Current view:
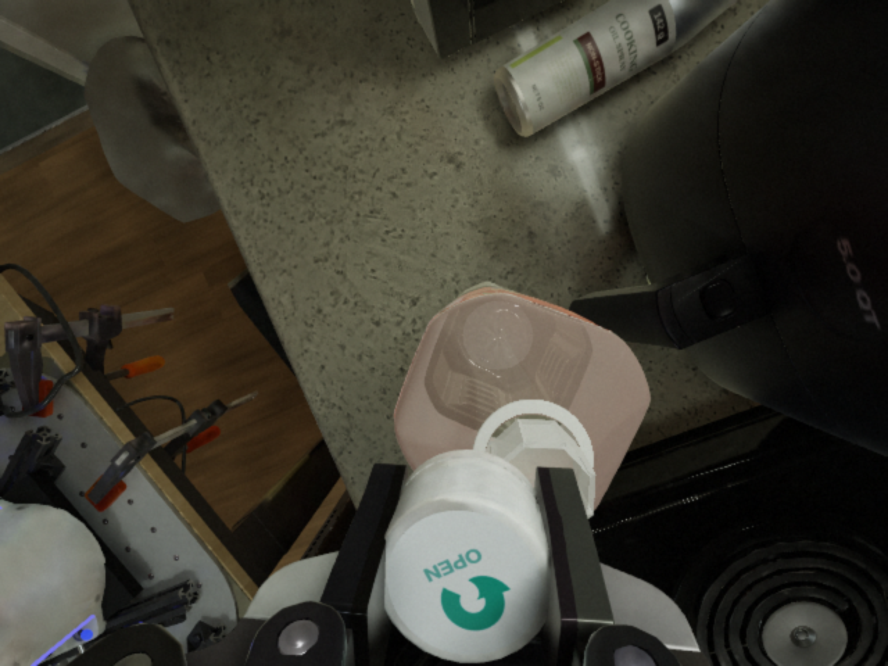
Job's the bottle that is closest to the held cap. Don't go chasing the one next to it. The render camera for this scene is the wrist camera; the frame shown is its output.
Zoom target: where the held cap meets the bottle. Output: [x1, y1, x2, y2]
[330, 210, 780, 660]
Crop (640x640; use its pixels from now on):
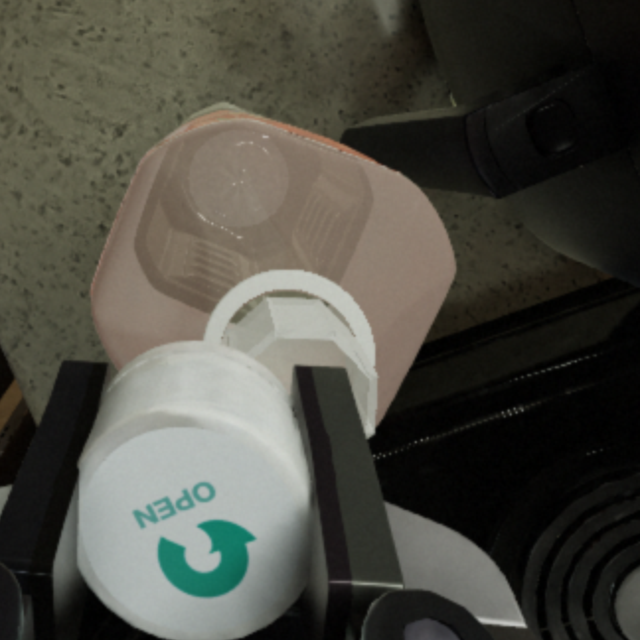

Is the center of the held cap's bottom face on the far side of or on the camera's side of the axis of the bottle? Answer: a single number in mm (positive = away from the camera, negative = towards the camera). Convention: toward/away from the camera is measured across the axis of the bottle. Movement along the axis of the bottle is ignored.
0.6

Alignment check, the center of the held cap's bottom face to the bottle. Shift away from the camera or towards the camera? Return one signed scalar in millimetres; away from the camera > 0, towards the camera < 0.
-0.6

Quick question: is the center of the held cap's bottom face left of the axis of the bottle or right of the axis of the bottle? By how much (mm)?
16.7 mm left

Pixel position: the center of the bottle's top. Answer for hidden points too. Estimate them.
(302, 400)

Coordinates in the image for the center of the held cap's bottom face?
(197, 440)

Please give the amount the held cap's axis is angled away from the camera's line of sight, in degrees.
27

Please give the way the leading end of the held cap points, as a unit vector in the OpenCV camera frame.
[0.07, -0.10, 0.99]

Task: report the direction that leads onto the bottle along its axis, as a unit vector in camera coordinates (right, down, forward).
[0.08, -0.12, 0.99]

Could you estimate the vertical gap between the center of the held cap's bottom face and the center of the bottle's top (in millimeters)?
9.5

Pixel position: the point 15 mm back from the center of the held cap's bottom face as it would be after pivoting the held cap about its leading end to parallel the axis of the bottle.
(194, 499)

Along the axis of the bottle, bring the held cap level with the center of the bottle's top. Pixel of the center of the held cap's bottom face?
(199, 410)
